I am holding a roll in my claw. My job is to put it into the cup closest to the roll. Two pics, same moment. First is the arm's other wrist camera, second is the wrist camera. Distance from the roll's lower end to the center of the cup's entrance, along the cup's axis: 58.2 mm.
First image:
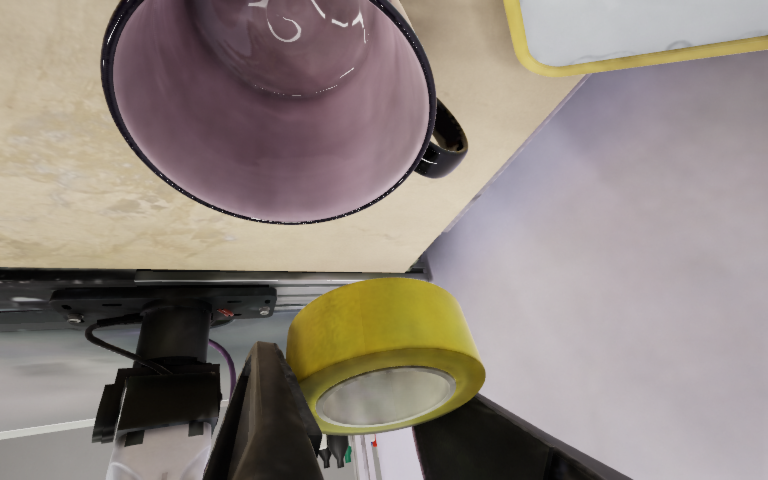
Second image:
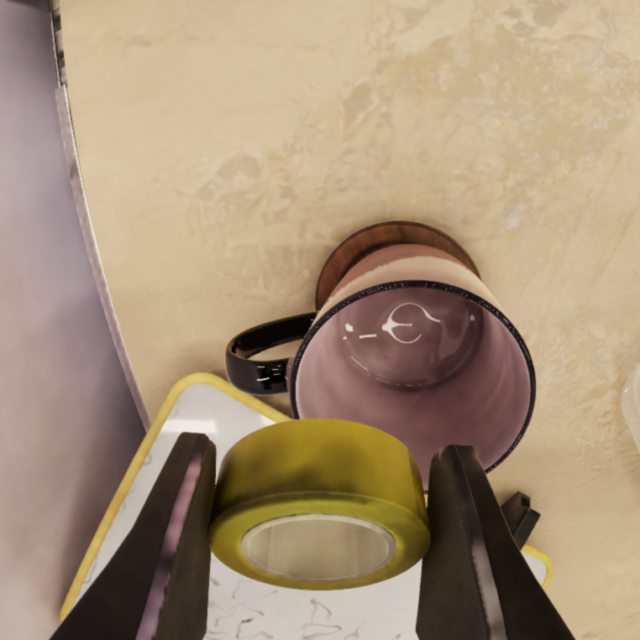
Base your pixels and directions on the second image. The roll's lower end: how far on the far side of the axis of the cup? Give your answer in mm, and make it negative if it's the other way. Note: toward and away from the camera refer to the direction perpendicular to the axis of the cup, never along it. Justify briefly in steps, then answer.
The second image: leading end at (319, 486), cup at (413, 403)
The first image: leading end at (377, 333), cup at (293, 136)
Let g be the gap along the axis, d the offset away from the second image's camera, and s the offset to the right in the second image
s ≈ -23.8 mm
In the second image it looks 18.8 mm out along the axis: 0.52 g + 0.84 d + 0.13 s = 18.8
In the first image it looks 50.6 mm out along the axis: 0.64 g - 0.73 d - 0.26 s = 50.6
Solving: g = 58.1 mm, d = -9.9 mm
Final answer: -9.9
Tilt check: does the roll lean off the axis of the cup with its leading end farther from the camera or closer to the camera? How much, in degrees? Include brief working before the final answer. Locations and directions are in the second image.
Leading end at (319, 486)
10 mm back along its center line: (318, 522)
If it were straight, that would be at (311, 516)
The difference has a component of 6.4 px farther from the camera
At about 3.02 px/mm, that's 6.4 / 3.02 = 2.1 mm
Its back end leans asin(2.1 / 10) = 12° that way, so its leading end points closer to the camera
Final answer: Closer, 12°
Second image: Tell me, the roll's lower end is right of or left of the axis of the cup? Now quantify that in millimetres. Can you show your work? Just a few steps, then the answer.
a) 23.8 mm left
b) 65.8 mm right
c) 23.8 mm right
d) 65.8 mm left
Leading end at (319, 486), cup at (413, 403)
Gap along the axis ≈ 58.2 mm
Pushed straight in, it lands at (348, 372)
Its miss has a component of 67.7 px left
Scale that way ≈ 2.84 px/mm
Offset = 67.7 / 2.84 = 23.8 mm
Final answer: a
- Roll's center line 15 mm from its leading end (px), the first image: (385, 389)
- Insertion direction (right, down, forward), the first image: [-0.19, -0.84, 0.51]
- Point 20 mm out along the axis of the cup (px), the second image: (414, 436)
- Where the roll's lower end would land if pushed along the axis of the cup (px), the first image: (349, 177)
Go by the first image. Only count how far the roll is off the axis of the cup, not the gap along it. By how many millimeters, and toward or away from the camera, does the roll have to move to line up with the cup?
19.9 mm toward the camera.
